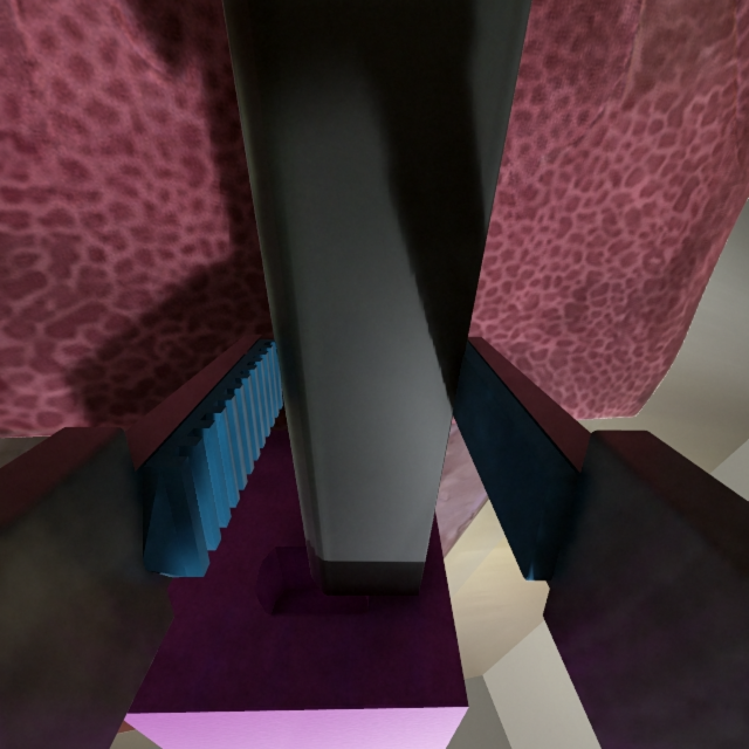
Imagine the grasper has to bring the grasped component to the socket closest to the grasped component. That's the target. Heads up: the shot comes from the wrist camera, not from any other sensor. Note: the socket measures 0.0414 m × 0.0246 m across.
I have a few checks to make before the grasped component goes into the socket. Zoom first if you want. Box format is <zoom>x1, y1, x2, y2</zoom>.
<zoom>150, 250, 590, 690</zoom>
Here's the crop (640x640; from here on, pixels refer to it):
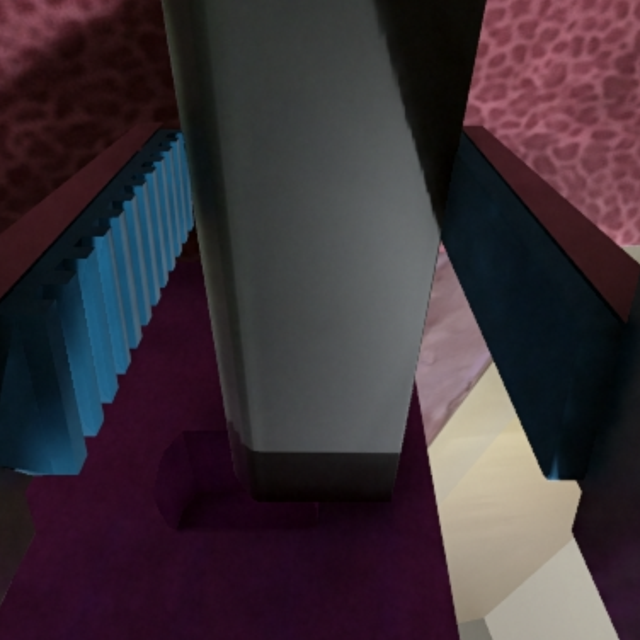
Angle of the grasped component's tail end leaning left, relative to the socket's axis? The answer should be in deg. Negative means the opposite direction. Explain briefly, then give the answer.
Leading end at [311, 456]
50 mm back along its center line: [312, 334]
If it were straight, that would be at [311, 334]
The difference has a component of 0.9 px right
At about 4.74 px/mm, that's 0.9 / 4.74 = 0.2 mm
Its tail end leans asin(0.2 / 50) = 0° that way
Answer: 0
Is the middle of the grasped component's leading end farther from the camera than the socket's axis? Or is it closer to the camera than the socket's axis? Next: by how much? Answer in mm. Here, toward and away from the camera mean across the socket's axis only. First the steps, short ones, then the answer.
Leading end at [311, 456], socket at [237, 476]
Gap along the axis ≈ 0.2 mm
Pushed straight in, it lands at [311, 457]
Its miss has a component of 8.7 px farther from the camera
Scale that way ≈ 3.85 px/mm
Offset = 8.7 / 3.85 = 2.3 mm
Answer: Farther, 2.3 mm
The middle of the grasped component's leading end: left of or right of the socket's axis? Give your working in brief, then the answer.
Leading end at [311, 456], socket at [237, 476]
Gap along the axis ≈ 0.2 mm
Pushed straight in, it lands at [311, 457]
Its miss has a component of 75.1 px right
Scale that way ≈ 3.89 px/mm
Offset = 75.1 / 3.89 = 19.3 mm
Answer: Right
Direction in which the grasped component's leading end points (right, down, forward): [-0.02, 0.81, 0.58]
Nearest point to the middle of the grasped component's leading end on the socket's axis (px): [237, 476]
